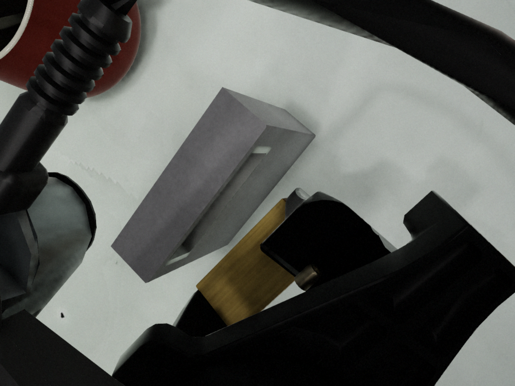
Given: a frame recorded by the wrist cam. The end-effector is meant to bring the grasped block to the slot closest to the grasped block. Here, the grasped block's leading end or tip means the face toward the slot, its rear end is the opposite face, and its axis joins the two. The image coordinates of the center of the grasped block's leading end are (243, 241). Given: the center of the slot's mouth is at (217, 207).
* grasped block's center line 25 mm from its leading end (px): (280, 285)
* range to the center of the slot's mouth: 18.9 cm
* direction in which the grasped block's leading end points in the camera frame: [-0.65, -0.72, 0.22]
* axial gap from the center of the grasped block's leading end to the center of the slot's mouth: 18 mm
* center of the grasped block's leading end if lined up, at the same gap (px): (247, 234)
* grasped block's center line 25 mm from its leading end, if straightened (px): (284, 281)

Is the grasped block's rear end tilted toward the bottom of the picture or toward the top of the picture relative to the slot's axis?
down

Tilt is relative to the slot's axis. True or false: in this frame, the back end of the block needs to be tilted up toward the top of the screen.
True

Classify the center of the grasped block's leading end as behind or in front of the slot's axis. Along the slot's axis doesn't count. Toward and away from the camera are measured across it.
behind

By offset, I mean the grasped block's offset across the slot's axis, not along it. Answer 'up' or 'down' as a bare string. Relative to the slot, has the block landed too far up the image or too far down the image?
down
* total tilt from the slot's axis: 5.4 deg
